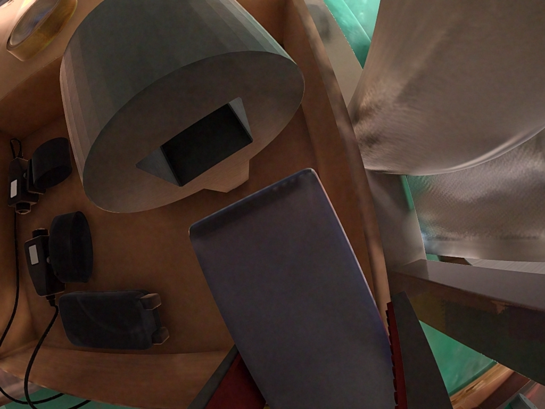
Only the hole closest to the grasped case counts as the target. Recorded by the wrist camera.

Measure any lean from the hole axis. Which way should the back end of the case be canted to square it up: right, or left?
It should be canted right.
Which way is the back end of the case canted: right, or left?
It's canted left.
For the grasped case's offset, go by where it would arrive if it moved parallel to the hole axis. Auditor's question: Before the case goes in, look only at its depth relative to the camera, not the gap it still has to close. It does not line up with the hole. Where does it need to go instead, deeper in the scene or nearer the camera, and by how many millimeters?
Deeper in the scene, 4.4 mm
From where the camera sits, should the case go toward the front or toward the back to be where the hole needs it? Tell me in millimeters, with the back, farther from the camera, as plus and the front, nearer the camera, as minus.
+4.4 mm
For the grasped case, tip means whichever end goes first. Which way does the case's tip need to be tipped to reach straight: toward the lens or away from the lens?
Toward the lens, by 4.8°.
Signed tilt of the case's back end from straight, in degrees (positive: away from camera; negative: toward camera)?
-4.8°
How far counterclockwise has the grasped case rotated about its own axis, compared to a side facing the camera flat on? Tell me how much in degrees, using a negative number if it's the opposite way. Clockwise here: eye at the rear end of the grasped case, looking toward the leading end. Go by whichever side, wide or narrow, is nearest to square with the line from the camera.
9.6
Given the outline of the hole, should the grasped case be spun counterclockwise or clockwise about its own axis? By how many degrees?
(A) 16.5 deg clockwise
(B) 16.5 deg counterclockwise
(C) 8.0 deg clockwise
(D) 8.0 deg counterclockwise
C
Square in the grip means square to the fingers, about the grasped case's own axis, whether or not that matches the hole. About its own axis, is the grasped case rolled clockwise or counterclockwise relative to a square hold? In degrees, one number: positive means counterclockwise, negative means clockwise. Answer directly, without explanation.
-14.4
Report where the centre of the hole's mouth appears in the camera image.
(203, 150)
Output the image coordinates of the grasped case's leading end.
(262, 205)
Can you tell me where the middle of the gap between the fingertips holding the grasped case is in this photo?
(323, 345)
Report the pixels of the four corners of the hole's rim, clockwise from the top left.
(133, 166), (240, 95), (253, 141), (181, 187)
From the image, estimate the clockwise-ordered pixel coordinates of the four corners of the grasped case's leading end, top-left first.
(184, 226), (311, 163), (315, 190), (233, 229)
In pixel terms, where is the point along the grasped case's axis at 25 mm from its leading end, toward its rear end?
(289, 266)
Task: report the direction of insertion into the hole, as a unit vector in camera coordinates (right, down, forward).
[-0.53, -0.85, 0.09]
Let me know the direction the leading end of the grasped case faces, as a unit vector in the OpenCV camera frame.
[-0.40, -0.90, 0.19]
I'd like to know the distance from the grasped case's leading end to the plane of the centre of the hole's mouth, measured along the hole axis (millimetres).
33.5
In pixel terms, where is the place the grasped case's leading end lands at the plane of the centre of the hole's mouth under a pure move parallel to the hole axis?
(219, 135)
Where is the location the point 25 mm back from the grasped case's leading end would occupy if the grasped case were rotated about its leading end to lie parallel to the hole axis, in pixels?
(296, 261)
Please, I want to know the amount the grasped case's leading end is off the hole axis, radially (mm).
9.9
